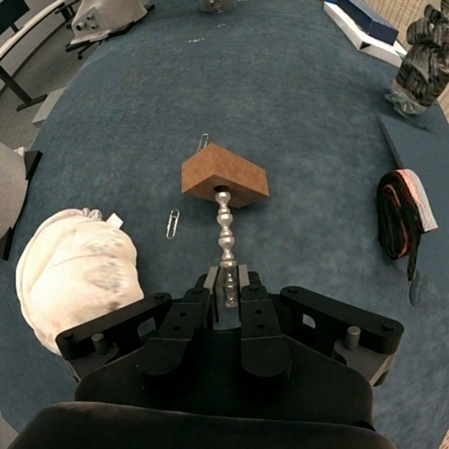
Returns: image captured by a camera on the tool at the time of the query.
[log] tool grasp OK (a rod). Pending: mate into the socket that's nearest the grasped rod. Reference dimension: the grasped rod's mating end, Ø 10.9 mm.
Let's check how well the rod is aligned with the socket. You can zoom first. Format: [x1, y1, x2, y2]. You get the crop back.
[150, 160, 250, 260]
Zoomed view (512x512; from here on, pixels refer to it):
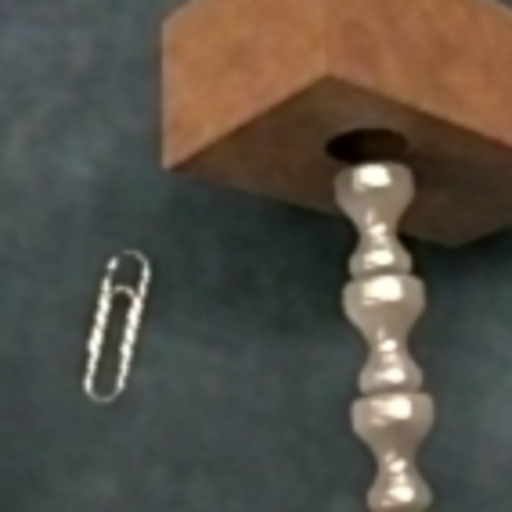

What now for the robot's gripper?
Swing the rod's rear end 5.4° nearer to the camera, pivoting on its leading end. Move the rod 0.6 mm to the left and 3.9 mm nearer to the camera. Then slide it straight in.
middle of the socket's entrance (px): (366, 146)
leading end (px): (372, 172)
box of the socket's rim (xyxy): [324, 127, 408, 163]
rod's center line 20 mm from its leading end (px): (384, 310)
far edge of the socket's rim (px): (367, 163)
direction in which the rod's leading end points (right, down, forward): [-0.08, -0.98, 0.18]
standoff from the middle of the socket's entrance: 2.3 mm
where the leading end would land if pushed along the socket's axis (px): (371, 157)
